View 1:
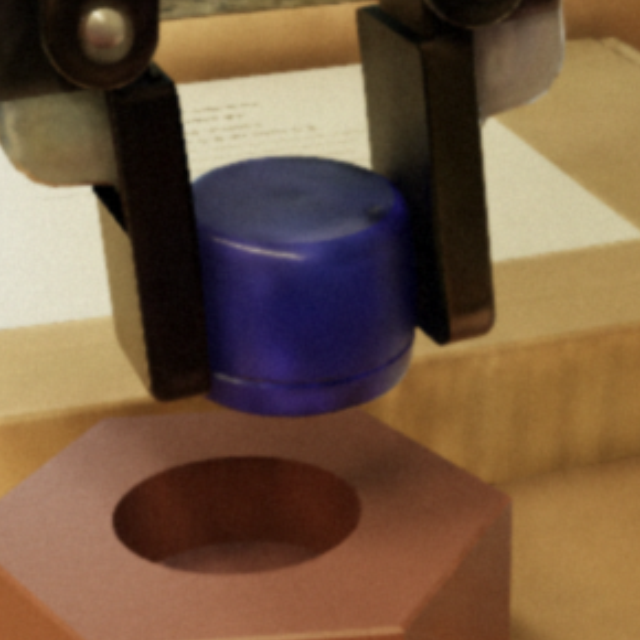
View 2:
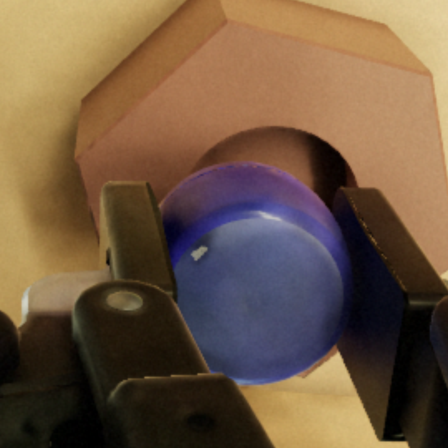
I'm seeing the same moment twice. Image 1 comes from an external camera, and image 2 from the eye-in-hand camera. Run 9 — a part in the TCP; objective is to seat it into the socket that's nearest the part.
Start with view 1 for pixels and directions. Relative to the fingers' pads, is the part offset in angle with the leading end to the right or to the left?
left

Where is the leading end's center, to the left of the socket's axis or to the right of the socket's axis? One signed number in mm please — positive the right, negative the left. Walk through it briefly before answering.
Leading end at (292,359), socket at (237,512)
Gap along the axis ≈ 21.0 mm
Pushed straight in, it lands at (299,509)
Its miss has a component of 61.7 px to the right
Scale that way ≈ 7.82 px/mm
Offset = 61.7 / 7.82 = 7.9 mm
Answer: 7.9

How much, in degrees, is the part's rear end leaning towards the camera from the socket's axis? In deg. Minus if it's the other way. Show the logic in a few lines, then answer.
If it were straight, the part would be seen about 66° from end-on
It's seen about 61° from end-on
Its rear end leans 66 - 61 = 5° nearer to the camera, so its leading end points further from the camera
Answer: 5
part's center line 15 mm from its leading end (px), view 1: (290,249)
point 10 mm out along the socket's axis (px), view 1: (233,442)
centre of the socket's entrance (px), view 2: (268,211)
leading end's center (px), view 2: (237,248)
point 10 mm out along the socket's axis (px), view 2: (275,234)
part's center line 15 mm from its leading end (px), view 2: (248,283)
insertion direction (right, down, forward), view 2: [0.09, -0.40, 0.91]
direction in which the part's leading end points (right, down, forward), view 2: [0.08, -0.31, 0.95]
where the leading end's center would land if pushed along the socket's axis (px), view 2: (226,198)

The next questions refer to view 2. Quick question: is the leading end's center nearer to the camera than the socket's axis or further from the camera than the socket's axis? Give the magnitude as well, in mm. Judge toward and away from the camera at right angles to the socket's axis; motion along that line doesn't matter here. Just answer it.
nearer, 4.5 mm

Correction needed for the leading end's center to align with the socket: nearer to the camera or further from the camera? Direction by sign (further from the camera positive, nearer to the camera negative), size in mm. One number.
4.5
